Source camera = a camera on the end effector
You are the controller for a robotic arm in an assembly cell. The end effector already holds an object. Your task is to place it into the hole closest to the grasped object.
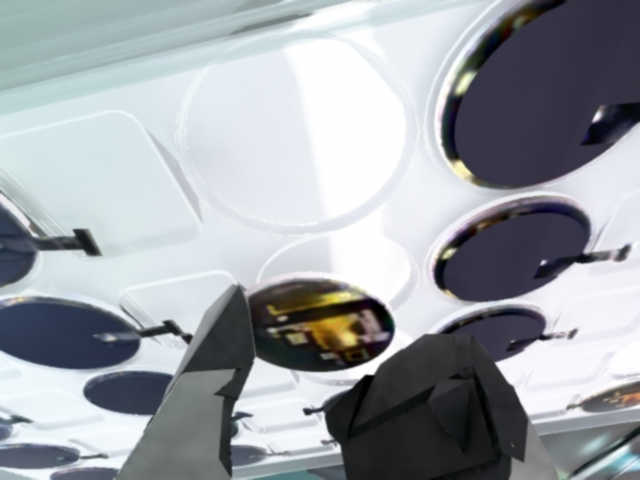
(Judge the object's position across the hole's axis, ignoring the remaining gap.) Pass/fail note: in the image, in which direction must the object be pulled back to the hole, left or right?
Right

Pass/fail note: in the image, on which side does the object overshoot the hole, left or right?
Left

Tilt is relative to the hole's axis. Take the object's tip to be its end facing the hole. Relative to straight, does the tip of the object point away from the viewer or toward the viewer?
away

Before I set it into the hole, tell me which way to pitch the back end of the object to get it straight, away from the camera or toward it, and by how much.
Away from the camera by 4°

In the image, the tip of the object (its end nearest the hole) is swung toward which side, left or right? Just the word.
right

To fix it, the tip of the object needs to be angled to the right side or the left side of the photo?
It needs to be angled to the left side.

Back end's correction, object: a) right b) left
a

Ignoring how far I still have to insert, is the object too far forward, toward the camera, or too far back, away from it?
It's too far forward.

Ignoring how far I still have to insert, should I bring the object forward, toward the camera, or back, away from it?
I should bring it back.

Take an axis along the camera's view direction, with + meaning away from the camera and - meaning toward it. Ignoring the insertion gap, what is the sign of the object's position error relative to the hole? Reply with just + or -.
-
